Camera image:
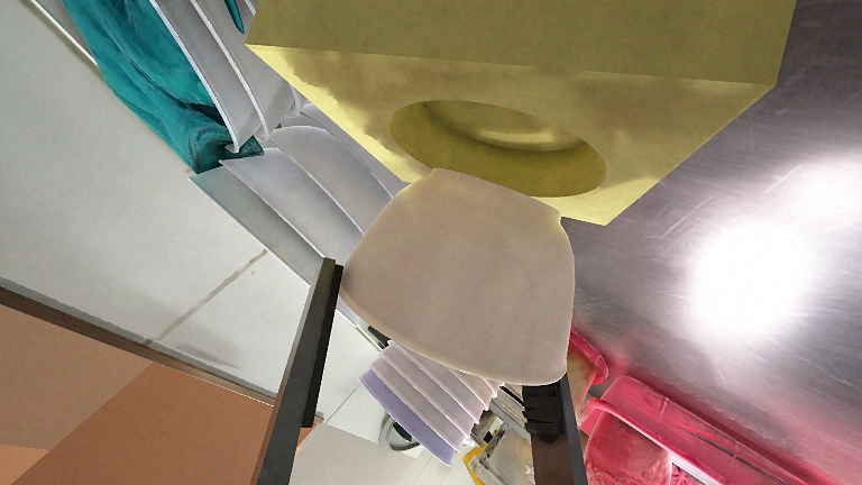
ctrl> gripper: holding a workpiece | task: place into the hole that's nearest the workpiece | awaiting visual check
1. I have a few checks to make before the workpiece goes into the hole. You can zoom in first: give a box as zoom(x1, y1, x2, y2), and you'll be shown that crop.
zoom(360, 0, 840, 480)
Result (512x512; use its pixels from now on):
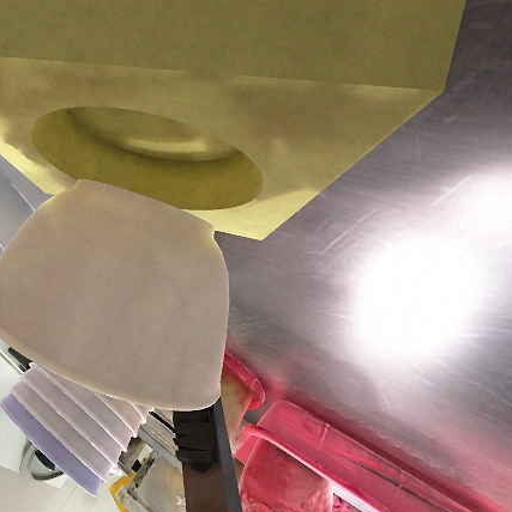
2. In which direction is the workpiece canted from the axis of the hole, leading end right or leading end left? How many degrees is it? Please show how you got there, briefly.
Leading end at [143, 204]
50 mm back along its center line: [94, 330]
If it were straight, that would be at [104, 339]
The difference has a component of 11.4 px left
At about 2.79 px/mm, that's 11.4 / 2.79 = 4.1 mm
Its rear end leans asin(4.1 / 50) = 5° that way, so its leading end points right
=> 5 degrees right
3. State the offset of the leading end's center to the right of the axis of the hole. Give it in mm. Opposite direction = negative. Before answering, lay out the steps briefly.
Leading end at [143, 204], hole at [138, 171]
Gap along the axis ≈ 10.8 mm
Pushed straight in, it lands at [152, 176]
Its miss has a component of 14.7 px right
Scale that way ≈ 2.82 px/mm
Offset = 14.7 / 2.82 = 5.2 mm
=> +5.2
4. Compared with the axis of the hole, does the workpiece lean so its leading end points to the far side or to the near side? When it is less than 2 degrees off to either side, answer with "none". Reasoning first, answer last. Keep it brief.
If it were straight, the workpiece would be seen about 75° from end-on
It's seen about 85° from end-on
Its rear end leans 85 - 75 = 10° to the far side, so its leading end points to the near side
=> near side
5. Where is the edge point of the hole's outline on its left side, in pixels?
[33, 144]
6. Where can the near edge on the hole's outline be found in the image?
[151, 113]
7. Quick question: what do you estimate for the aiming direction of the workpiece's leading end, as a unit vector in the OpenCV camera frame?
[0.34, -0.93, -0.12]
